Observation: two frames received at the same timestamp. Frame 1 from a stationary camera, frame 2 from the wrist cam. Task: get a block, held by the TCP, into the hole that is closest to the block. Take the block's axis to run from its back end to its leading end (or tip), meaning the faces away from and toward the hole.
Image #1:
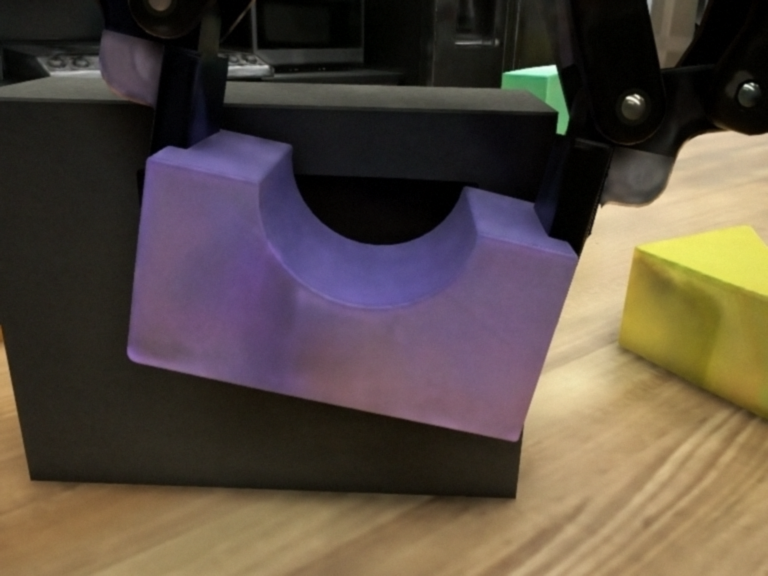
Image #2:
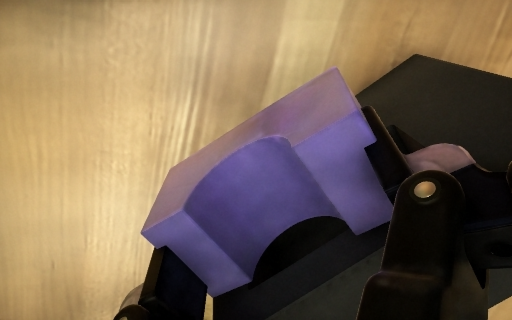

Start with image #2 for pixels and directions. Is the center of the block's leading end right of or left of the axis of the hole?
left
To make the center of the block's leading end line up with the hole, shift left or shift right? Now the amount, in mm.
right, 12 mm
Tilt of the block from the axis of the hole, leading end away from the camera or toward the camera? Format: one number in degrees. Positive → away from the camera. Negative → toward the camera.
1.0
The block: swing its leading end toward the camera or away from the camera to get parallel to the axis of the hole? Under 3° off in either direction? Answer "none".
none
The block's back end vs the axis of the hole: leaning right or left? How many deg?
right, 0.7°
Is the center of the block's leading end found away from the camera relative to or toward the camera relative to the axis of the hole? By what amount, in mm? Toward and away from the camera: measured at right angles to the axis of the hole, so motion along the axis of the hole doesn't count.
toward, 3 mm
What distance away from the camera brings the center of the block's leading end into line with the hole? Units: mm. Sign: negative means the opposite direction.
3
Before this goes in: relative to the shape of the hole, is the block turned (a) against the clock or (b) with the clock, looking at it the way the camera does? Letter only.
b
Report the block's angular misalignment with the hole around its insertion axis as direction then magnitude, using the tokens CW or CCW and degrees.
CW 11.0
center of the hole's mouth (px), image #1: (307, 259)
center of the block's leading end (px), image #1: (356, 247)
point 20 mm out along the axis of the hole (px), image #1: (295, 291)
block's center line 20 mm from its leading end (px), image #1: (348, 277)
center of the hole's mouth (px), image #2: (326, 200)
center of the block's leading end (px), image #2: (300, 219)
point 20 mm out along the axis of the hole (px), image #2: (298, 161)
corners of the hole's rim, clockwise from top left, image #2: (240, 225), (391, 123), (451, 164), (248, 293)
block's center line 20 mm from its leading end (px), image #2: (270, 181)
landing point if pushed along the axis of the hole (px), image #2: (303, 223)
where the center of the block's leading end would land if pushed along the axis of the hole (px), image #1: (356, 244)
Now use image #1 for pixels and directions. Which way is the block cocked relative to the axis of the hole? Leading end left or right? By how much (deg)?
right, 1.0°
